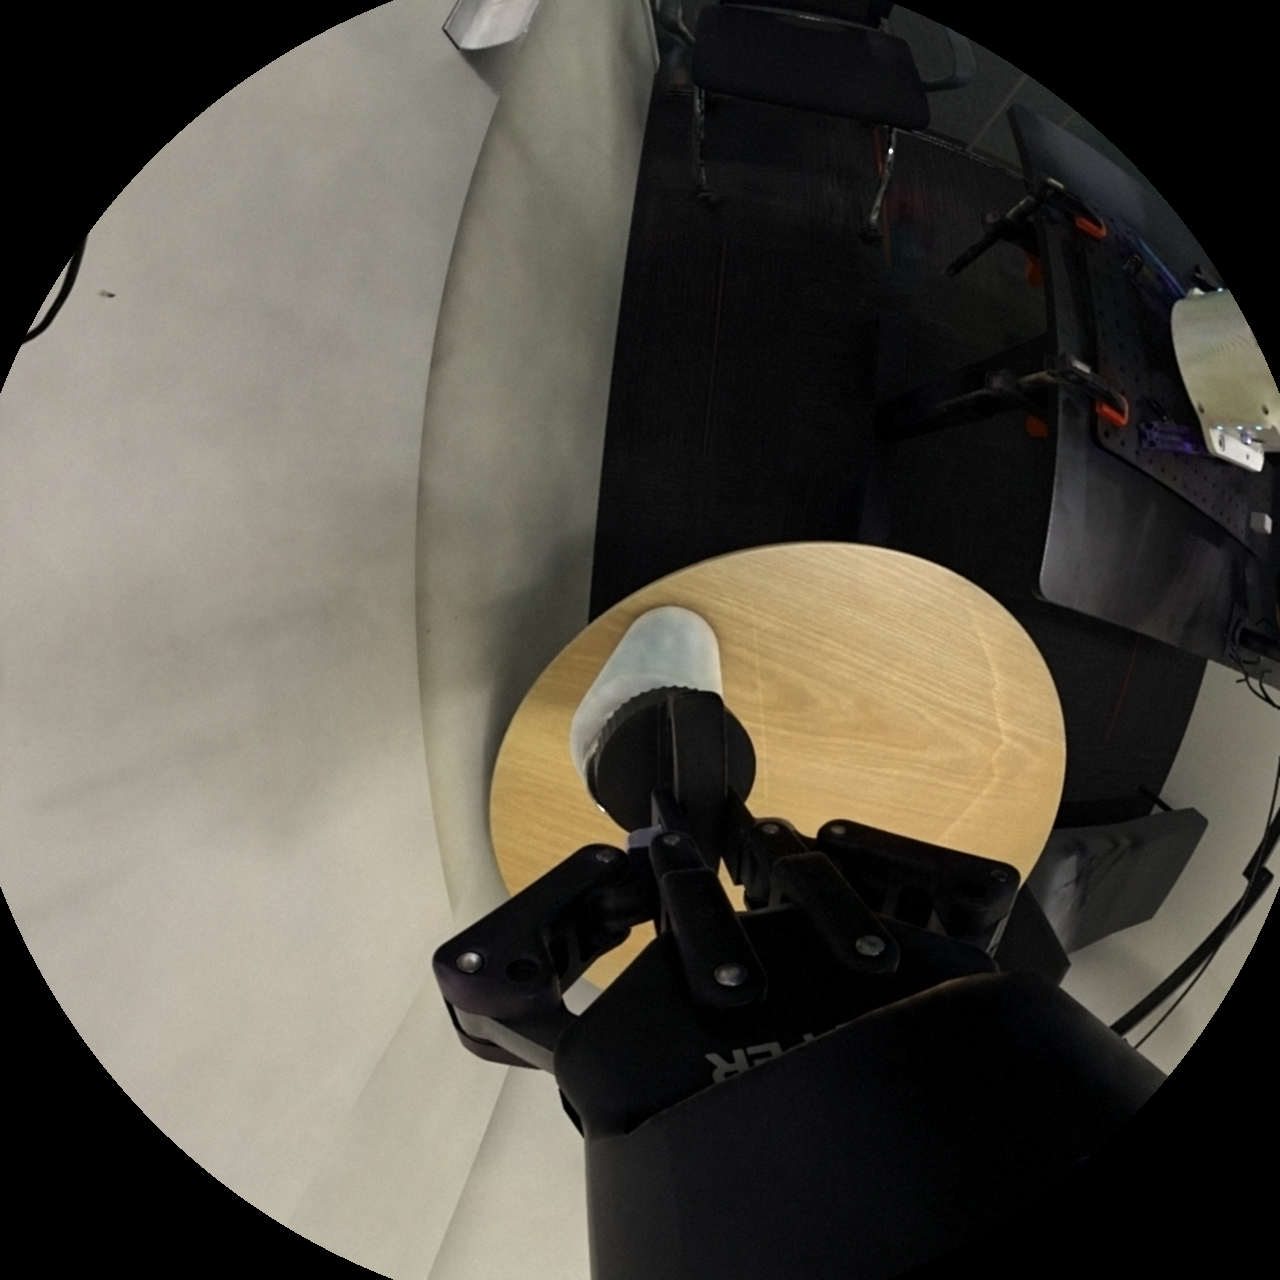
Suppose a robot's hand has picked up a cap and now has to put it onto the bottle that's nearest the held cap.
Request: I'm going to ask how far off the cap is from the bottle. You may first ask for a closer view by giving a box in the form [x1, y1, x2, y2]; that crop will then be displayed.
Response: [470, 560, 860, 950]
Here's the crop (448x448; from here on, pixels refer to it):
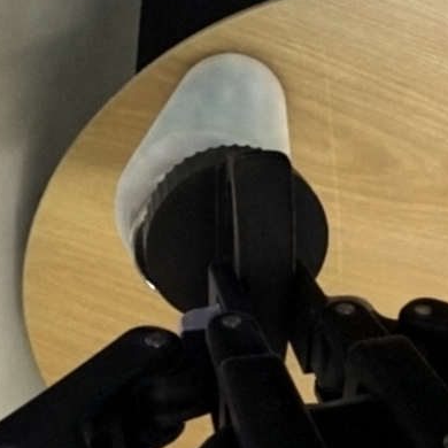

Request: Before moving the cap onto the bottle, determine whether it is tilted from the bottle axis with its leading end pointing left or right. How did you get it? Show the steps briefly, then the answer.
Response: Leading end at (230, 226)
50 mm back along its center line: (255, 290)
If it were straight, that would be at (218, 301)
The difference has a component of 33.5 px right
At about 3.17 px/mm, that's 33.5 / 3.17 = 10.6 mm
Its rear end leans asin(10.6 / 50) = 12° that way, so its leading end points left
Answer: Left

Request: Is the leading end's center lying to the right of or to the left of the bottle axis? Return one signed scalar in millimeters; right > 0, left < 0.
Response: +12.7

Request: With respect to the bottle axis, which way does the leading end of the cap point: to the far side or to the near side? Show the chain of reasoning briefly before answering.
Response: Leading end at (230, 226)
50 mm back along its center line: (255, 290)
If it were straight, that would be at (218, 301)
The difference has a component of 15.6 px to the near side
At about 2.52 px/mm, that's 15.6 / 2.52 = 6.2 mm
Its rear end leans asin(6.2 / 50) = 7° that way, so its leading end points to the far side
Answer: Far side

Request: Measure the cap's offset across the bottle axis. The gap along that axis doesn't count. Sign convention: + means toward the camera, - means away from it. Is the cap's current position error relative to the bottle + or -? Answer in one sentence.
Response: The error is +.

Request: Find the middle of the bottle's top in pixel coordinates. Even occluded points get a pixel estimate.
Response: (193, 255)

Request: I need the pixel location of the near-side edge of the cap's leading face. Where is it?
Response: (245, 143)

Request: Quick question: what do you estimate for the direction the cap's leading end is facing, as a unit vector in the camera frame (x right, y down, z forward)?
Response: [-0.10, -0.17, 0.98]

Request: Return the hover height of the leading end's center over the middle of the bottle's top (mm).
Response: 11.3 mm

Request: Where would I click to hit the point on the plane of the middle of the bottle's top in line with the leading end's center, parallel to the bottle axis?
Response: (232, 213)

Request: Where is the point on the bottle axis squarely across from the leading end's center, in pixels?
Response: (189, 269)
